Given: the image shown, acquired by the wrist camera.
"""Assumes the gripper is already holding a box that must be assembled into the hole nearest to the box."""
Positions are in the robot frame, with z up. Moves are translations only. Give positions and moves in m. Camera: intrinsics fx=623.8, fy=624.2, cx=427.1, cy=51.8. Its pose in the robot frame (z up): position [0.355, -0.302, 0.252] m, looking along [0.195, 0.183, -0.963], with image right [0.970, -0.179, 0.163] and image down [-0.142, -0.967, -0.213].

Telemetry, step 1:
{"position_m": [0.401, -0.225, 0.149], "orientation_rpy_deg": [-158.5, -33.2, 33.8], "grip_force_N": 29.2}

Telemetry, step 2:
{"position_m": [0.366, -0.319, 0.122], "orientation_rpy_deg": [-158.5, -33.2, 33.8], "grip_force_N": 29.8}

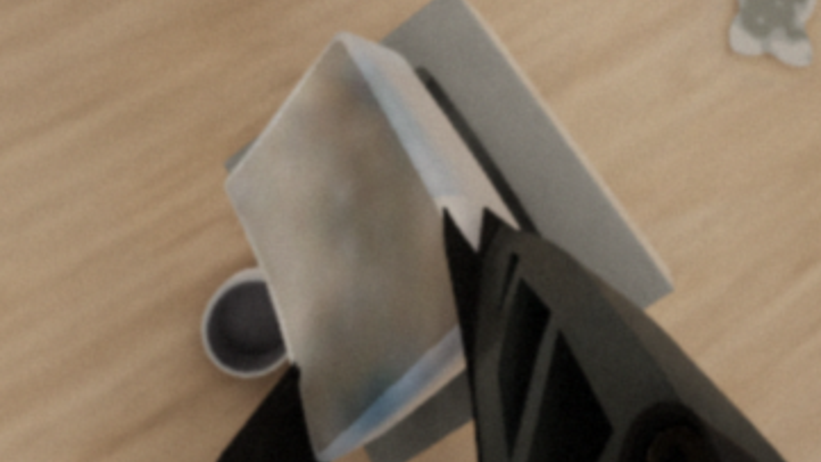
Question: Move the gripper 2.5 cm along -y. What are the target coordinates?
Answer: [0.366, -0.344, 0.122]

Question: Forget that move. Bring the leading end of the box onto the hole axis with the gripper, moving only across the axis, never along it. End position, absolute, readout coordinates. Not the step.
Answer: [0.362, -0.318, 0.120]
